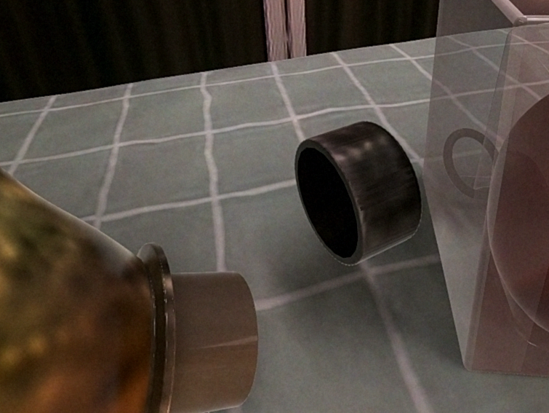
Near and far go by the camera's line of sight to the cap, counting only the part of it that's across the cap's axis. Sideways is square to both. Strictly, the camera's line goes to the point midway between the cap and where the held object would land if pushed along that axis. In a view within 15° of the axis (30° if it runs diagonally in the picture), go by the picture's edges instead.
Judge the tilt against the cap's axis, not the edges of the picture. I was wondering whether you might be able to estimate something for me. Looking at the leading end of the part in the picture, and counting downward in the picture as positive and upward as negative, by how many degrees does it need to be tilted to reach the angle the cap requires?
-19.5°

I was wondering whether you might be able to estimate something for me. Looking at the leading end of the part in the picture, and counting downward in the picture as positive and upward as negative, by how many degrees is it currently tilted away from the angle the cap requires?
+19.5°

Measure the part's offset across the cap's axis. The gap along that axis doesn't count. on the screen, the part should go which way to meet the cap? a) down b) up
b

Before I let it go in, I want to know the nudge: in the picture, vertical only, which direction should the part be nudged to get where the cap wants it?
Up

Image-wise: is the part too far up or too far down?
Too far down

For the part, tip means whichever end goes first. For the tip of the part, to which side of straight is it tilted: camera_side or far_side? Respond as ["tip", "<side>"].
["tip", "far_side"]

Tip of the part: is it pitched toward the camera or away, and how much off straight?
Away, 14.1°

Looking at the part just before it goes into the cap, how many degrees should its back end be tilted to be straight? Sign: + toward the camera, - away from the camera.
-14.1°

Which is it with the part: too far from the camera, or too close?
Too close to the camera, 13 mm.

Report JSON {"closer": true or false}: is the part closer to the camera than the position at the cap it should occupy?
{"closer": true}

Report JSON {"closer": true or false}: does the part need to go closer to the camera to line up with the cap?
{"closer": false}
